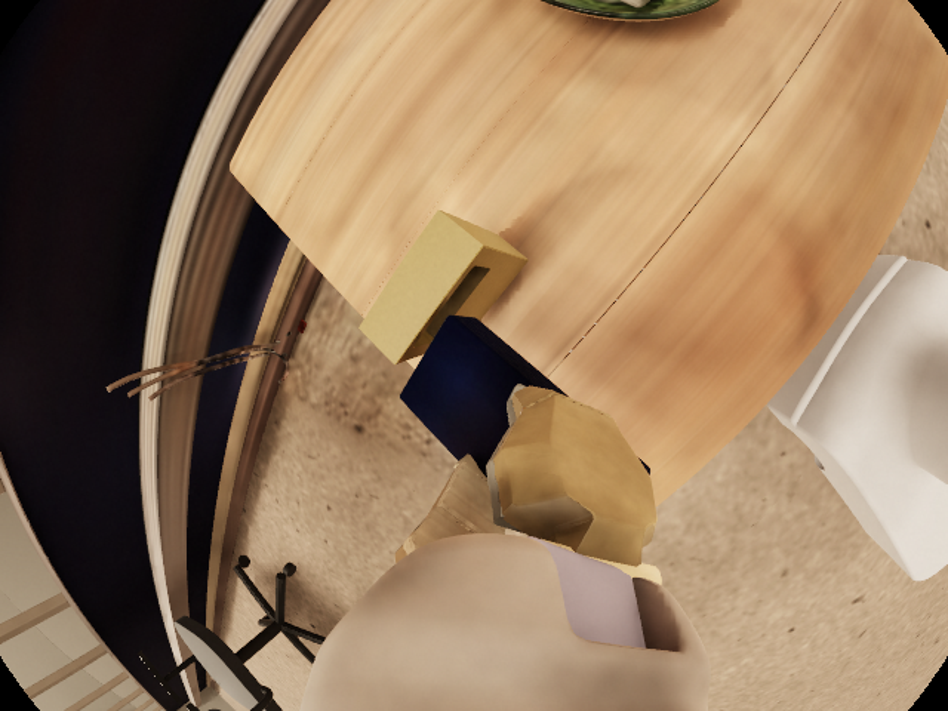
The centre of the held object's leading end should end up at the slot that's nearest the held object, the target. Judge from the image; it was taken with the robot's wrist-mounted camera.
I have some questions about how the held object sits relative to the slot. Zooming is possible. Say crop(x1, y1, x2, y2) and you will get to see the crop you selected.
crop(240, 230, 520, 510)
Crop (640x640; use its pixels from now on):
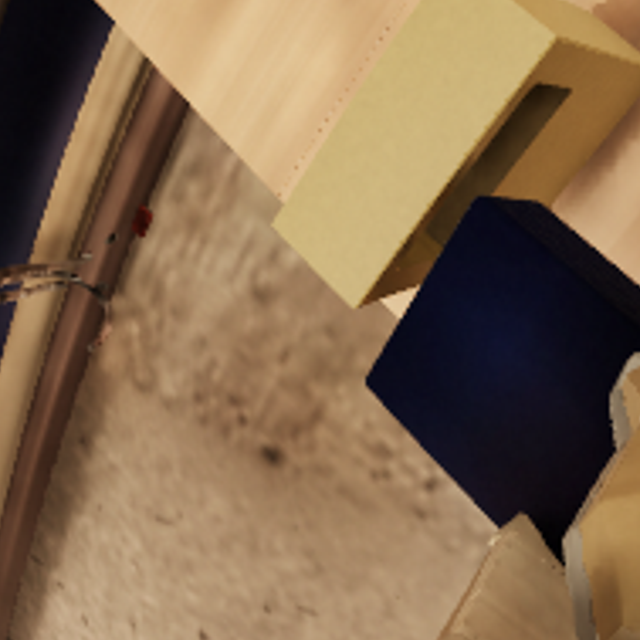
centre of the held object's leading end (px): (446,289)
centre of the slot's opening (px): (485,177)
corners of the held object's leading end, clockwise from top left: (473,190), (535,196), (425,369), (358,382)
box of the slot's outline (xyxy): [393, 82, 574, 271]
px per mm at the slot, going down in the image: 4.0
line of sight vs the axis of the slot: 74°
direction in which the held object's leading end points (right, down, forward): [-0.69, -0.62, 0.37]
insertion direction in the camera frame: [-0.72, -0.67, 0.15]
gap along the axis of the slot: 13.3 mm
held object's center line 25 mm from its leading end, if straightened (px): (520,359)
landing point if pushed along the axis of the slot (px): (408,252)

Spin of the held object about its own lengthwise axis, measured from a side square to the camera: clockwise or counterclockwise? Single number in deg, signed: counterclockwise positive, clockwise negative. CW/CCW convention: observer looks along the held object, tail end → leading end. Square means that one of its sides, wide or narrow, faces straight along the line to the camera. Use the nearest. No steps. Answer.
26

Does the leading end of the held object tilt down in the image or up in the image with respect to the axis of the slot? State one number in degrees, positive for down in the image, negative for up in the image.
1

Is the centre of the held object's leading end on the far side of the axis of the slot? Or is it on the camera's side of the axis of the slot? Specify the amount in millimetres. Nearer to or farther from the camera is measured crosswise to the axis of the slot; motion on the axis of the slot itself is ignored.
Unclear from this view: somewhere between 10.0 mm to the camera's side and 3.0 mm to the far side. I'd look again from closer, or from another side.

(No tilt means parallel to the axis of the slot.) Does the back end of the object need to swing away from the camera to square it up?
Yes
